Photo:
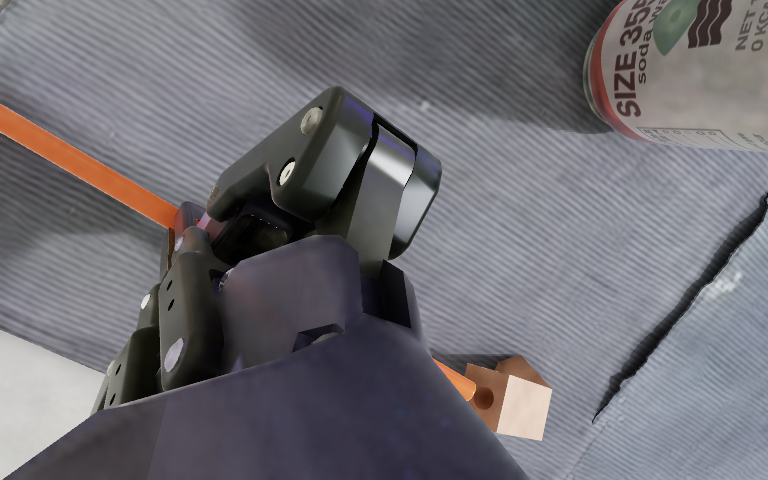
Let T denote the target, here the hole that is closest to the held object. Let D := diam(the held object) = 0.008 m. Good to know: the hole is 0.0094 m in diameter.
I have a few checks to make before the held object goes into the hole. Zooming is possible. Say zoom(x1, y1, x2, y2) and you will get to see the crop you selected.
zoom(430, 350, 530, 450)
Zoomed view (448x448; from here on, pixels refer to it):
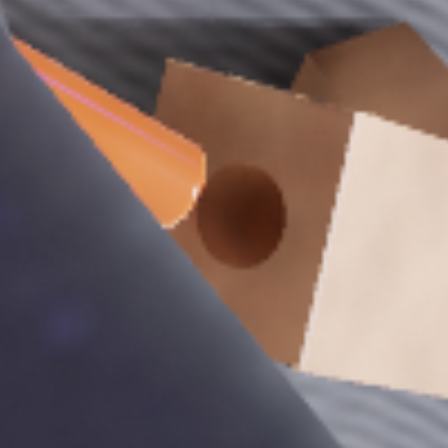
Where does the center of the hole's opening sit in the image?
(240, 215)
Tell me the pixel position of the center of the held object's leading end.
(179, 186)
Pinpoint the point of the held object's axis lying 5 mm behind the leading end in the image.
(134, 160)
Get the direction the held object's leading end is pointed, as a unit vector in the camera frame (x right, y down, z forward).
[0.83, 0.52, 0.19]
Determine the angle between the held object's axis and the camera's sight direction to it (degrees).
62°
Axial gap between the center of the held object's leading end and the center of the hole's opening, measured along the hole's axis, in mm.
8.2 mm
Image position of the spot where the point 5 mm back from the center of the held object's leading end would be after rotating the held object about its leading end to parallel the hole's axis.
(148, 178)
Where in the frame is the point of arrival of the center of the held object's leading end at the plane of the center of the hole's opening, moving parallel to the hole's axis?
(228, 199)
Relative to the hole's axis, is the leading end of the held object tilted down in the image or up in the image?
Down
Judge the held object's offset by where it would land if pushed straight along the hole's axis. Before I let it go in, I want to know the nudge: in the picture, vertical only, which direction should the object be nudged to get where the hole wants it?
Down
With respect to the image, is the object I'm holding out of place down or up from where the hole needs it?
up
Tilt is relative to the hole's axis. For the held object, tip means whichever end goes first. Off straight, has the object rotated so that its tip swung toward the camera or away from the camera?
Toward the camera
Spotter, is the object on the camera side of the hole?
No
